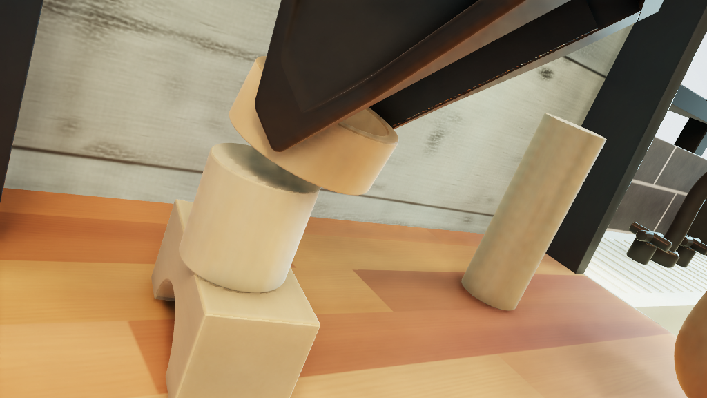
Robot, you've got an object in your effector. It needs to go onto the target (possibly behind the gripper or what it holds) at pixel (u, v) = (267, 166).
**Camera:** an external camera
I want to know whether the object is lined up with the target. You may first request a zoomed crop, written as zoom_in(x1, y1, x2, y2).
zoom_in(120, 20, 370, 270)
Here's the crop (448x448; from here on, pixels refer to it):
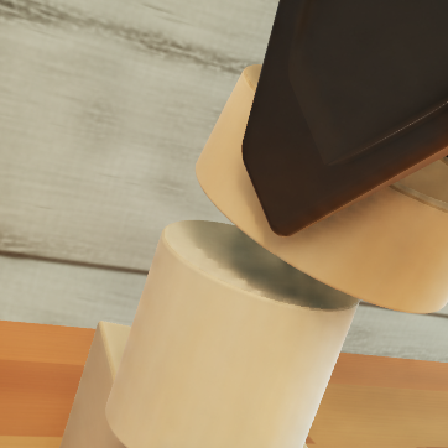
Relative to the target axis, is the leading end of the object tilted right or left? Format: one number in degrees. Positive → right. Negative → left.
-9
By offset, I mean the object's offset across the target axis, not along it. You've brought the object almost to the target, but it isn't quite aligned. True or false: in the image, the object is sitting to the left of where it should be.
False
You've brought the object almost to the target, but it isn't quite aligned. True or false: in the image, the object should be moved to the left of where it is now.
True
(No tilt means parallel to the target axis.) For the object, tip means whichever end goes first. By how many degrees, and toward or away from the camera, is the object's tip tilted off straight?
3 degrees, away from the camera.
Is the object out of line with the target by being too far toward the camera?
No
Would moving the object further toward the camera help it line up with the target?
Yes
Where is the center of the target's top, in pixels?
(264, 261)
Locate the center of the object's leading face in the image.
(324, 232)
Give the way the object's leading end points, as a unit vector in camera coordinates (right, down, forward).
[-0.50, 0.81, 0.32]
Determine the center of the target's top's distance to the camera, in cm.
14.6 cm
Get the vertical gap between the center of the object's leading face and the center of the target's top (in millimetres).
6
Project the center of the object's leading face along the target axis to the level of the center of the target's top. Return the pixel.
(310, 269)
